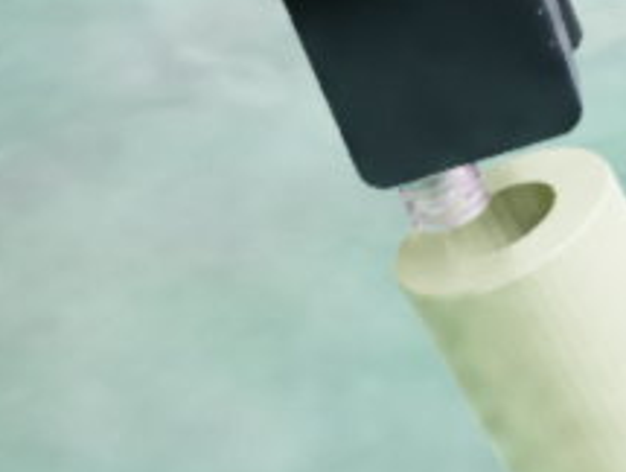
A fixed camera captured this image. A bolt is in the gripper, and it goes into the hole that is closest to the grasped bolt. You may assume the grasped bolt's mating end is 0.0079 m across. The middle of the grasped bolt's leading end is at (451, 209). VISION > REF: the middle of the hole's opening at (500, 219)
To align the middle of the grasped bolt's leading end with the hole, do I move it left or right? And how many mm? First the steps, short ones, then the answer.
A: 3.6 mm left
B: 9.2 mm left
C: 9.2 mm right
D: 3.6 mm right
Leading end at (451, 209), hole at (500, 219)
Gap along the axis ≈ 3.3 mm
Pushed straight in, it lands at (466, 236)
Its miss has a component of 37.8 px left
Scale that way ≈ 10.48 px/mm
Offset = 37.8 / 10.48 = 3.6 mm
Final answer: D
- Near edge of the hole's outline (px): (514, 243)
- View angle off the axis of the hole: 64°
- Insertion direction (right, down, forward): [0.39, 0.82, 0.41]
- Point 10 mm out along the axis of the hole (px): (454, 136)
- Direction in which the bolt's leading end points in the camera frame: [0.31, 0.86, 0.41]
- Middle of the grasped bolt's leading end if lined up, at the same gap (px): (485, 192)
